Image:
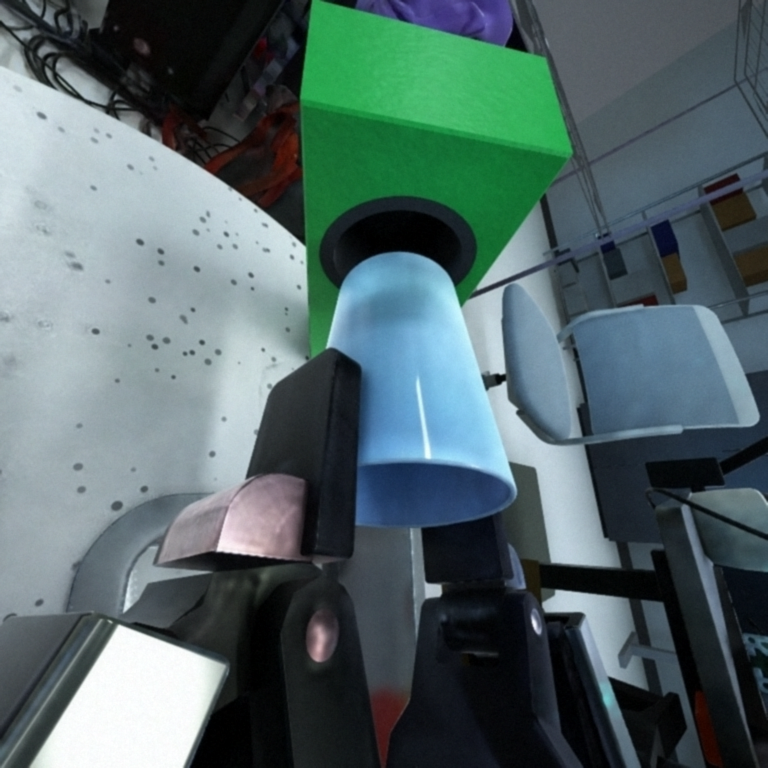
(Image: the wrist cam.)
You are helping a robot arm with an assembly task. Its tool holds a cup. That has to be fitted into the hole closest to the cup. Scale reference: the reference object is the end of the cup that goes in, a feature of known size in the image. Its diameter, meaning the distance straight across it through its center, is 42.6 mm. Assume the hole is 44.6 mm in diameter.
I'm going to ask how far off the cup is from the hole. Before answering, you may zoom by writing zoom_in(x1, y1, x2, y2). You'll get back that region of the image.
zoom_in(120, 160, 590, 630)
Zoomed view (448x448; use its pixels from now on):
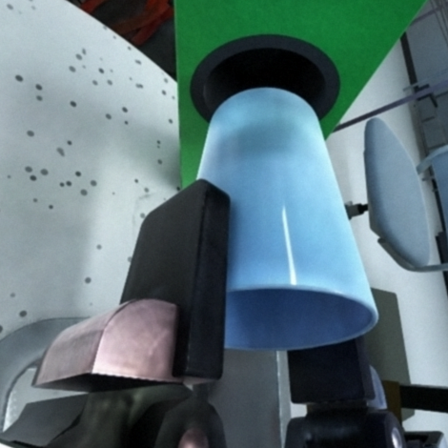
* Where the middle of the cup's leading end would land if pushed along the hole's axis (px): x=263, y=96
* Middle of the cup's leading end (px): x=263, y=134
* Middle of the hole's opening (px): x=264, y=97
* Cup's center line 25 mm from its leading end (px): x=265, y=190
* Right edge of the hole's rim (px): x=325, y=95
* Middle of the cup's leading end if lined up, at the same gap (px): x=265, y=135
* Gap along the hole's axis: 0.016 m
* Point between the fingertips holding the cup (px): x=266, y=234
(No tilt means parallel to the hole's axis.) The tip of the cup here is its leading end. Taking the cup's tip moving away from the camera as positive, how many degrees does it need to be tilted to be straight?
-14.8°
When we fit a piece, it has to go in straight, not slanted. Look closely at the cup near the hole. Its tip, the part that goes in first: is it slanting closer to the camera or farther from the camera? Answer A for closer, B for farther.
B
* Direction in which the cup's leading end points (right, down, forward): [0.00, -0.82, 0.58]
